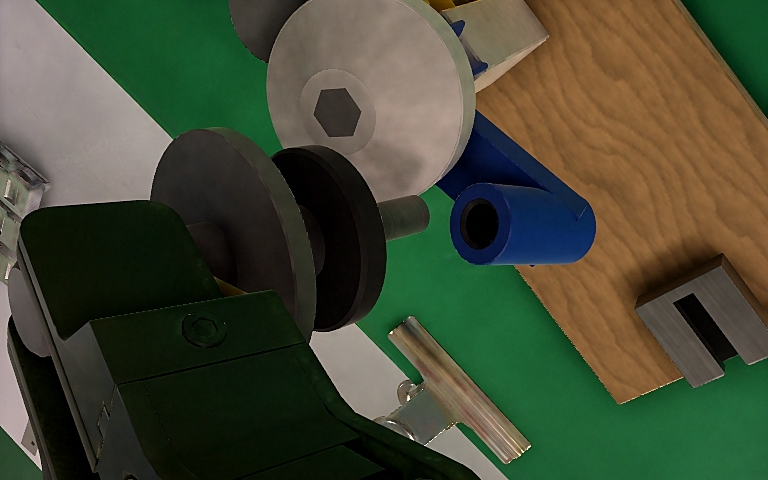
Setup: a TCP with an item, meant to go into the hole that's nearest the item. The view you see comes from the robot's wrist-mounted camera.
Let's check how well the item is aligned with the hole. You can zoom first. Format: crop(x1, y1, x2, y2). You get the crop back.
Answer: crop(320, 60, 580, 320)
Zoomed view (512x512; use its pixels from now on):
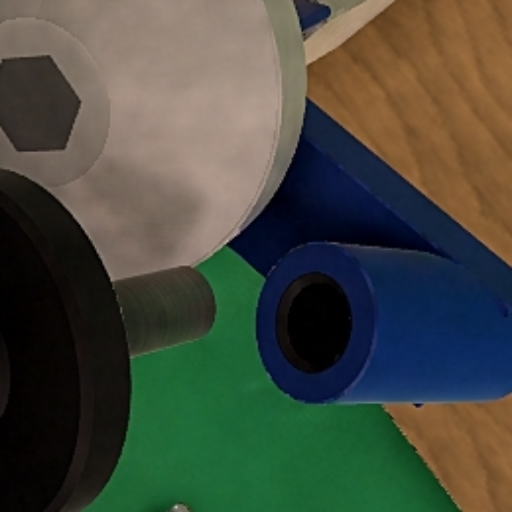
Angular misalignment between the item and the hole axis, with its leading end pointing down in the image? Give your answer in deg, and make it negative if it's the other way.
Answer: -11
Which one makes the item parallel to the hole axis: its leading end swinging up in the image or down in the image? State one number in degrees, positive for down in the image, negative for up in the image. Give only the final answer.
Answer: 11
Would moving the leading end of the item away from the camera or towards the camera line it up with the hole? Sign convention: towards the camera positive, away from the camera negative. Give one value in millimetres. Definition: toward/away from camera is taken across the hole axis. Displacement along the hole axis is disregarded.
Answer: 10.1
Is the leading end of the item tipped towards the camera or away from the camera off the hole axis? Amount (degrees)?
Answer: 1 degree away
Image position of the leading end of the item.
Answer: [193, 301]
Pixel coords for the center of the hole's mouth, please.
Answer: [313, 322]
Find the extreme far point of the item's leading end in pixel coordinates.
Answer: [166, 301]
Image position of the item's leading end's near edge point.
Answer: [220, 302]
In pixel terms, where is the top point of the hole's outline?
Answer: [314, 280]
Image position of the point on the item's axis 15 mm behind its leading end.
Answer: [89, 327]
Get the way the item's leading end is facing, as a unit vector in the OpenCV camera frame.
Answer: [0.72, -0.19, 0.67]
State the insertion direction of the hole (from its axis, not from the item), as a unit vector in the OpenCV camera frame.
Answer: [0.74, -0.01, 0.68]
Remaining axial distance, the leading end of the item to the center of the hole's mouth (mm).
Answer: 7.6 mm
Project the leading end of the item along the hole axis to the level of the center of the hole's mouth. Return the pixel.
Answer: [242, 303]
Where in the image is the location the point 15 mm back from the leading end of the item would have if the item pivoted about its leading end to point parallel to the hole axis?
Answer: [86, 299]
